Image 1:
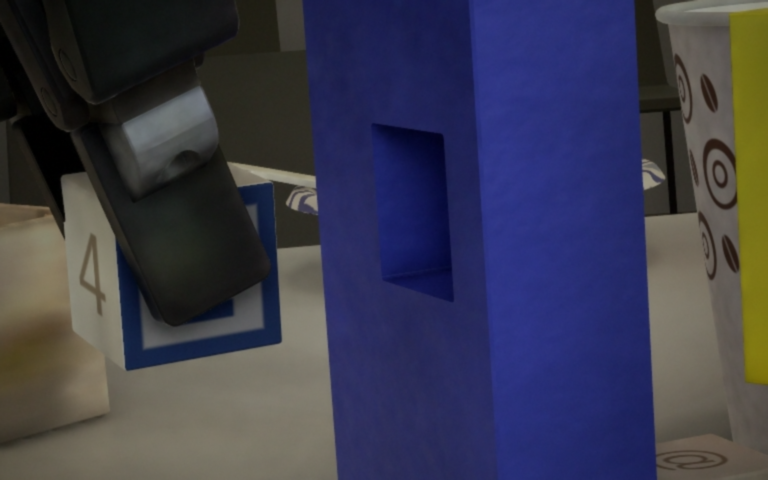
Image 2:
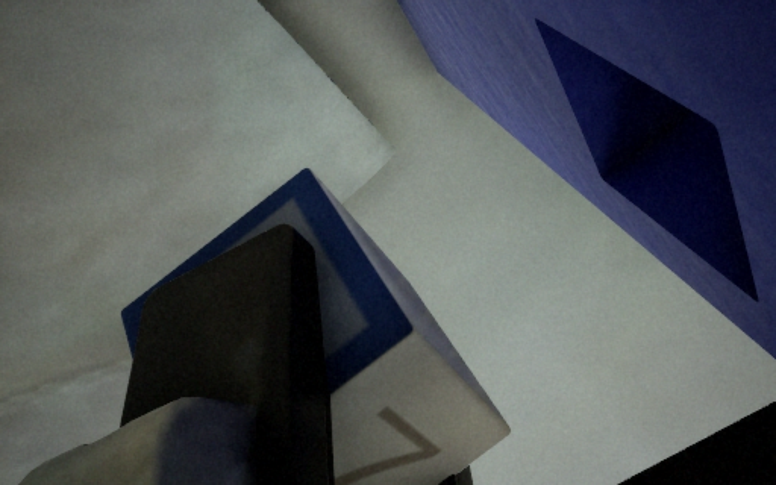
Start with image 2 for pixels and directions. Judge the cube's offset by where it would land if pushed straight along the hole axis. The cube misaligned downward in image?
No
